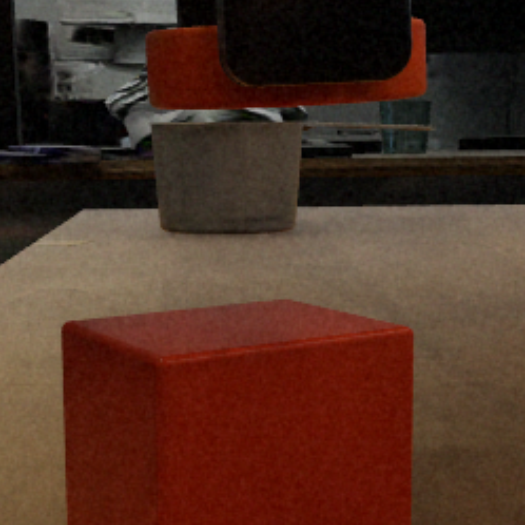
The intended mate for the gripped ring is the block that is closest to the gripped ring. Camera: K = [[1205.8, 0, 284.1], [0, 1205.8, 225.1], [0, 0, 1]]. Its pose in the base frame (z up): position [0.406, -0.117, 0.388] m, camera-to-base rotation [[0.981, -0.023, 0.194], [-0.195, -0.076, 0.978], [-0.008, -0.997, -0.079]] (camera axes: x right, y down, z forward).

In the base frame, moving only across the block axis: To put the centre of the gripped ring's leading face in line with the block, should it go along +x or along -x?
-x
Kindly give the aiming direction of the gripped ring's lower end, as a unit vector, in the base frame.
[0.05, 0.05, -1.00]
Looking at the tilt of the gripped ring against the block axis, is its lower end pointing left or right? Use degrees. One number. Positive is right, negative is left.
2.3
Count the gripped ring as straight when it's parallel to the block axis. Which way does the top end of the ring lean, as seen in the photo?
Left
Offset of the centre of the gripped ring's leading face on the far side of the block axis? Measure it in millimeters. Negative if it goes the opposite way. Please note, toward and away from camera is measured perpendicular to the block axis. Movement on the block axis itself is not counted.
21.5
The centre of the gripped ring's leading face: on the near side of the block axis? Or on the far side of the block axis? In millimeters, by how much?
21.5 mm to the far side
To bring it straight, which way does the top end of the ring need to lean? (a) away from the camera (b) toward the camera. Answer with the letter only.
a
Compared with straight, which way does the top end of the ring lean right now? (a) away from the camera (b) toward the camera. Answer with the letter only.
b
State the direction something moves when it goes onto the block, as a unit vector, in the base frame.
[0.00, 0.00, -1.00]
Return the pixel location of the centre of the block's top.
(233, 322)
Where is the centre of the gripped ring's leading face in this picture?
(288, 101)
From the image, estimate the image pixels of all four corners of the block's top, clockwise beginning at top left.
(57, 318), (289, 297), (418, 325), (158, 355)
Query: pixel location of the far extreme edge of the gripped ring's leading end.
(285, 96)
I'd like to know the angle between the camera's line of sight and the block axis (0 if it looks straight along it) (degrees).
80.9
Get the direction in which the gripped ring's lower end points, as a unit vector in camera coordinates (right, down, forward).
[0.05, 0.99, 0.14]
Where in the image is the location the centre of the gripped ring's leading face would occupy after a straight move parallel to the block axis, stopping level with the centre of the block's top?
(289, 296)
